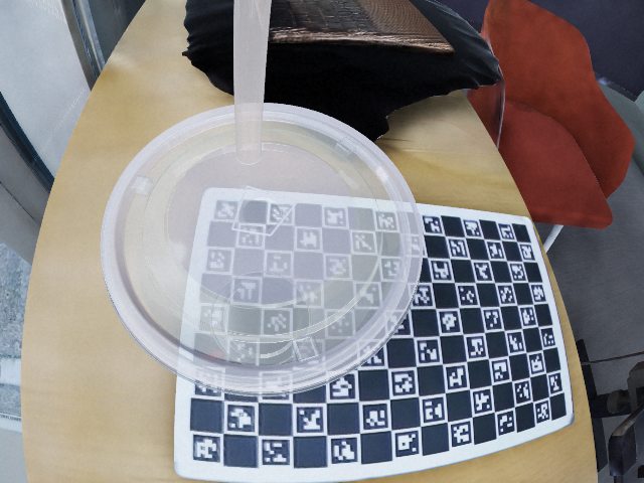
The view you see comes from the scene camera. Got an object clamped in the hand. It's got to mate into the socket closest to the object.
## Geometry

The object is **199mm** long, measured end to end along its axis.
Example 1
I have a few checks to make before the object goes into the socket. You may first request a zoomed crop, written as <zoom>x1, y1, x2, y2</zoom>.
<zoom>90, 60, 380, 350</zoom>
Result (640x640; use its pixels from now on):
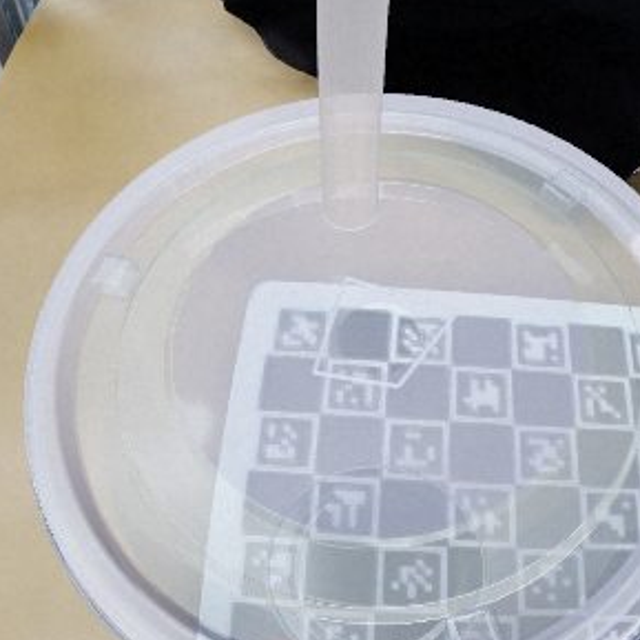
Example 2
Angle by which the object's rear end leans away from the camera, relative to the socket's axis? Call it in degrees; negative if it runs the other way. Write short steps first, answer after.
Lower end at (350, 210)
20 mm back along its center line: (351, 60)
If it were straight, that would be at (348, 59)
The difference has a component of 0.9 px closer to the camera
At about 6.62 px/mm, that's 0.9 / 6.62 = 0.1 mm
Its rear end leans asin(0.1 / 20) = 0° that way
Final answer: 0
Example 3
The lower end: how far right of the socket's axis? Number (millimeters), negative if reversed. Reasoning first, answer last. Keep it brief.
Lower end at (350, 210), socket at (382, 325)
Gap along the axis ≈ 22.6 mm
Pushed straight in, it lands at (355, 324)
Its miss has a component of 27.1 px left
Scale that way ≈ 7.48 px/mm
Offset = 27.1 / 7.48 = 3.6 mm
Final answer: -3.6
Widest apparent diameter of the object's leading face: 56 px
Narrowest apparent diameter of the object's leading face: 42 px
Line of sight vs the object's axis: 42°
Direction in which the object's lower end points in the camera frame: [-0.17, 0.45, 0.88]
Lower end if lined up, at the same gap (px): (384, 210)
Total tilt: 1°
